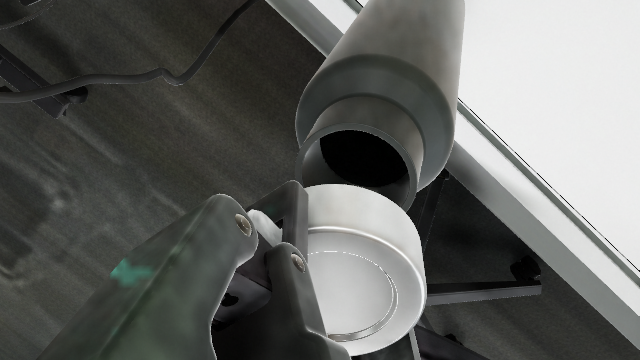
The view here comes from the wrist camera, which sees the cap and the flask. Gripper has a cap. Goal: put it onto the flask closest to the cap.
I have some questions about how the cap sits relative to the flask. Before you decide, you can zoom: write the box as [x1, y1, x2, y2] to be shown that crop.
[210, 30, 540, 360]
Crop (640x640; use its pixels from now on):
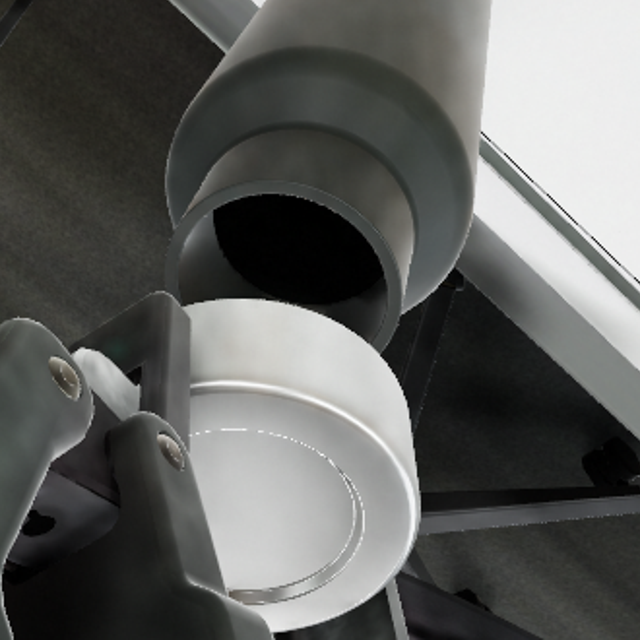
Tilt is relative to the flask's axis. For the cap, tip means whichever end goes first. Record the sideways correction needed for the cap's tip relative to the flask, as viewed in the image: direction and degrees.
Right, 10.5°
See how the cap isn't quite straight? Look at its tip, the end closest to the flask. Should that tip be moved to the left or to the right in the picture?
Right
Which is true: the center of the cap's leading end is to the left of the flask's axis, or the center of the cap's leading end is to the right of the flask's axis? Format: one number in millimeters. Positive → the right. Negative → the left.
2.8
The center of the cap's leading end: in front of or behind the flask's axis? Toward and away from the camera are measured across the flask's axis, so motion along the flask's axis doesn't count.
behind
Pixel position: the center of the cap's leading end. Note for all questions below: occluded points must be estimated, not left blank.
(245, 430)
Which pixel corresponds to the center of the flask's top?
(280, 290)
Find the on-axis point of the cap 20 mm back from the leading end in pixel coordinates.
(240, 514)
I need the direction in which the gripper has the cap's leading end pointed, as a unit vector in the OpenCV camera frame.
[0.07, -0.56, 0.83]
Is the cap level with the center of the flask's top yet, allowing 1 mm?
no
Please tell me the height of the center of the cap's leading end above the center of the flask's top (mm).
36.0 mm
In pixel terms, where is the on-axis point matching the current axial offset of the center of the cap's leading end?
(240, 398)
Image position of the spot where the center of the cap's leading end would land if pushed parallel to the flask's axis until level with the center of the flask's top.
(284, 320)
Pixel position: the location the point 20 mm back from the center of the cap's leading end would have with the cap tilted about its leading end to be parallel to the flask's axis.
(217, 508)
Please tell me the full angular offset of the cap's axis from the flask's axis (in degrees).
10.5°
